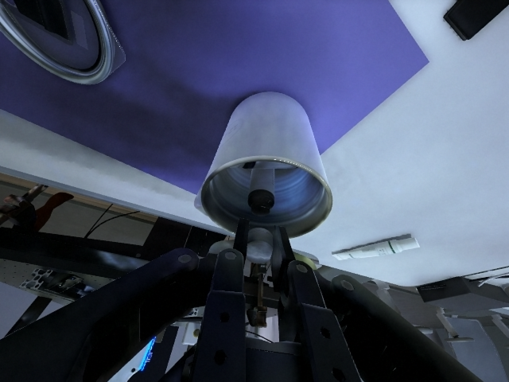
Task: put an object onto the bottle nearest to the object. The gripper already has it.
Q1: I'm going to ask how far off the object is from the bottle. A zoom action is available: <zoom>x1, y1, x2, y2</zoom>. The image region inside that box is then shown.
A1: <zoom>200, 170, 300, 270</zoom>
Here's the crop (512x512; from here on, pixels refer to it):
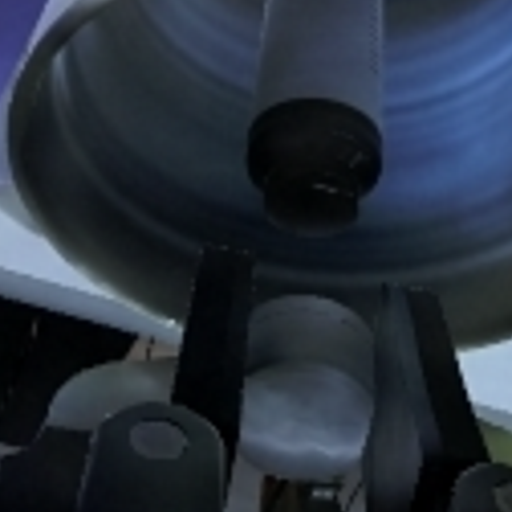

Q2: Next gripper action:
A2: Tilt the object's tail end 21° away from the camera, pivoting on its leading end. Move the object 1.7 mm away from the camera. Then push it straight on.
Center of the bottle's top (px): (310, 209)
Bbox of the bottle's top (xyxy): [262, 178, 358, 237]
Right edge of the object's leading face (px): (376, 358)
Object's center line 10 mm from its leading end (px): (301, 405)
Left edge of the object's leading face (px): (228, 349)
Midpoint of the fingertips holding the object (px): (307, 332)
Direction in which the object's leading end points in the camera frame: [0.04, -0.43, 0.90]
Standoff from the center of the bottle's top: 27.0 mm
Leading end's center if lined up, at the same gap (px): (299, 359)
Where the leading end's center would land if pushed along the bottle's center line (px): (312, 203)
